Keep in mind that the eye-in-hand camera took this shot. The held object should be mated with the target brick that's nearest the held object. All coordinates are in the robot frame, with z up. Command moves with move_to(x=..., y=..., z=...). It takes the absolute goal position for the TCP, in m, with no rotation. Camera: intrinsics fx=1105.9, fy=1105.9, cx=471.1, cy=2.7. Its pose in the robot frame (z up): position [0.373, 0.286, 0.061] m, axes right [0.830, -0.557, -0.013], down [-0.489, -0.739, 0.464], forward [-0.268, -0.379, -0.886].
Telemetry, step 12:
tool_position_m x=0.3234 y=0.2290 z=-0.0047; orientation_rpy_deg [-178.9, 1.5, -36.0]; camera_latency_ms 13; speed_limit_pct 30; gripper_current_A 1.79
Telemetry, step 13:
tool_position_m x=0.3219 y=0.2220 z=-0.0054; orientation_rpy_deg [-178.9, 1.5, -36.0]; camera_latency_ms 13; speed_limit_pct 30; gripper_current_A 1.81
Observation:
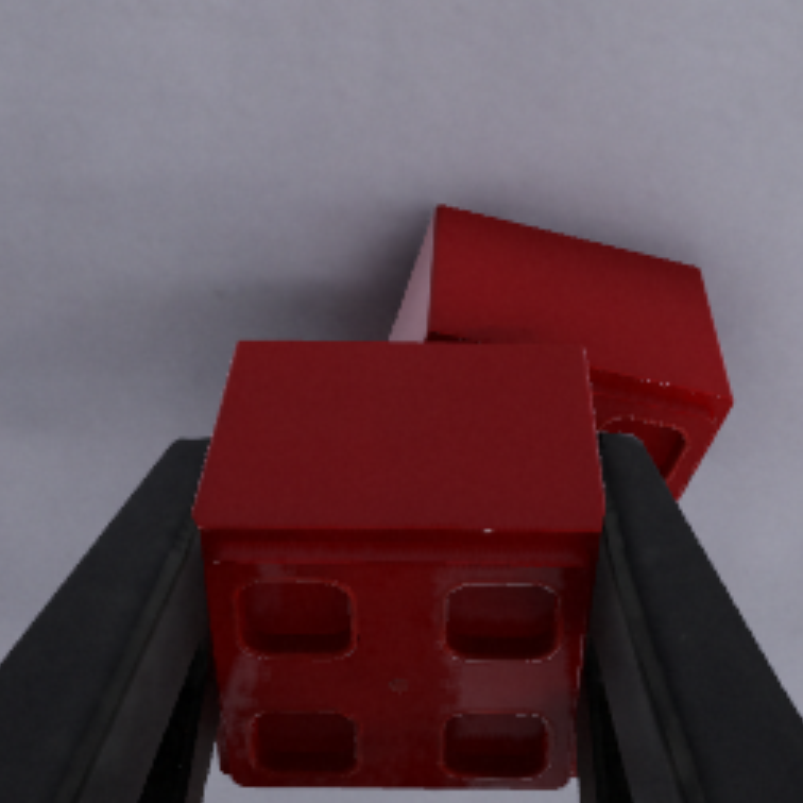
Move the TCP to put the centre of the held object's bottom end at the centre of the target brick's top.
move_to(x=0.3281, y=0.2095, z=-0.0085)
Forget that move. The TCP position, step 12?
x=0.3234 y=0.2290 z=-0.0047
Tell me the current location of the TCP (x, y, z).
x=0.3219 y=0.2220 z=-0.0054
